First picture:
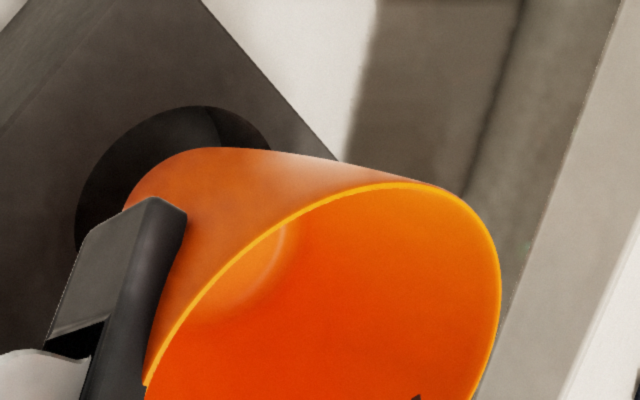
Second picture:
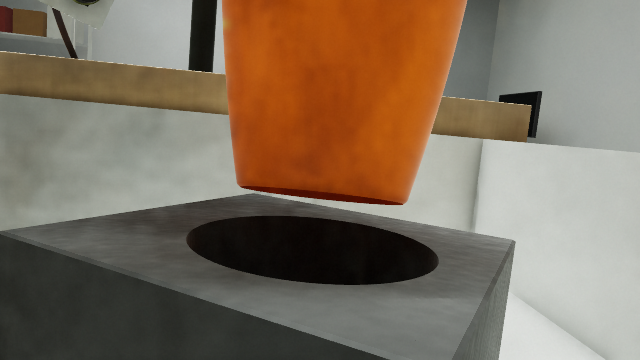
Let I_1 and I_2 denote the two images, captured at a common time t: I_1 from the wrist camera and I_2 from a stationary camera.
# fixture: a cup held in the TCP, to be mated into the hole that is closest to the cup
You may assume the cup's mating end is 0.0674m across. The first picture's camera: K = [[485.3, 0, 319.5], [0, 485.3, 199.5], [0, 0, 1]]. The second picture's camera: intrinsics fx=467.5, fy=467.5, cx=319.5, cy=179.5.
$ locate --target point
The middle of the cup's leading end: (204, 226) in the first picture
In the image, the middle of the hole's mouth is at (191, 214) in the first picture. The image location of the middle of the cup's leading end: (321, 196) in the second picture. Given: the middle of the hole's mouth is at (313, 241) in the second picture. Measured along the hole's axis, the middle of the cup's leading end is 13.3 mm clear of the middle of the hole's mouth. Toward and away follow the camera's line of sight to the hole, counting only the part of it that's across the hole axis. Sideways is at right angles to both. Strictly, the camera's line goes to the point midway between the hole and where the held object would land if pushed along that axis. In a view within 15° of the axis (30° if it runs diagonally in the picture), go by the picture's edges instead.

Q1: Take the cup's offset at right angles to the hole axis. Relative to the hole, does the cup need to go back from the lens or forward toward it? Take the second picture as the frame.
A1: Forward toward the lens, 3 mm.
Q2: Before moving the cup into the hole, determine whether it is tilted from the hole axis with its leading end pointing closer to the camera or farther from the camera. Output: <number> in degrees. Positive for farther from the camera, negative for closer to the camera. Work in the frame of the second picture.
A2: -11.3
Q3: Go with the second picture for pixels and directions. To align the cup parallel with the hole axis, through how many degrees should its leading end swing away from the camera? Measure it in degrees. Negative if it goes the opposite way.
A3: 11.3
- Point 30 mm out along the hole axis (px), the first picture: (242, 253)
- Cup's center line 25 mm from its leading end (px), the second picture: (330, 114)
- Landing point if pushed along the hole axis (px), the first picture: (183, 210)
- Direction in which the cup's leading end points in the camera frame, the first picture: [-0.52, -0.33, 0.79]
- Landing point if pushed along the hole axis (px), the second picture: (317, 239)
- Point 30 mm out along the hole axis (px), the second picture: (322, 140)
